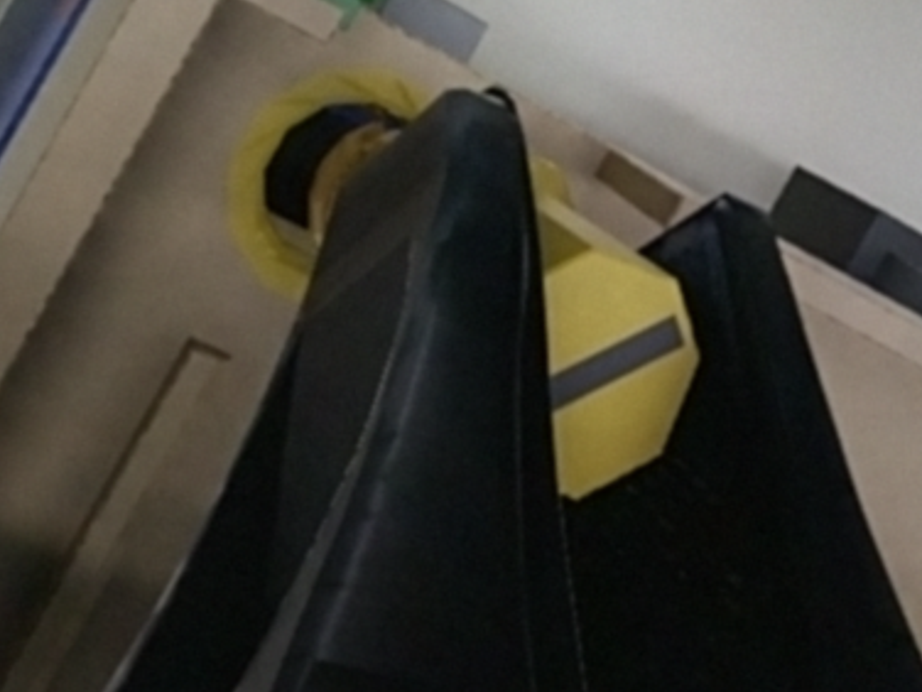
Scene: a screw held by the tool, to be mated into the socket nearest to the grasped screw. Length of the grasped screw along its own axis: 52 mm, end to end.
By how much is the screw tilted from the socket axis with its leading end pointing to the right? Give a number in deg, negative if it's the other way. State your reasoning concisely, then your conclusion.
Leading end at (385, 202)
50 mm back along its center line: (575, 366)
If it were straight, that would be at (518, 363)
The difference has a component of 58.8 px to the right
At about 12.28 px/mm, that's 58.8 / 12.28 = 4.8 mm
Its rear end leans asin(4.8 / 50) = 6° that way, so its leading end points to the left
Answer: -6
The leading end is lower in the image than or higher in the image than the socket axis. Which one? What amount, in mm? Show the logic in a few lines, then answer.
Leading end at (385, 202), socket at (352, 191)
Gap along the axis ≈ 9.9 mm
Pushed straight in, it lands at (366, 179)
Its miss has a component of 10.3 px toward the top of the picture
Scale that way ≈ 8.84 px/mm
Offset = 10.3 / 8.84 = 1.2 mm
Answer: 1.2 mm higher
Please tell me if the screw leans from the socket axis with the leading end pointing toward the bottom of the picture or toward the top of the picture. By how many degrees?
1° up
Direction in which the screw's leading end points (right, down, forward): [-0.39, -0.18, 0.90]
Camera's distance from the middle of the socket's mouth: 19.4 cm
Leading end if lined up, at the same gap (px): (370, 214)
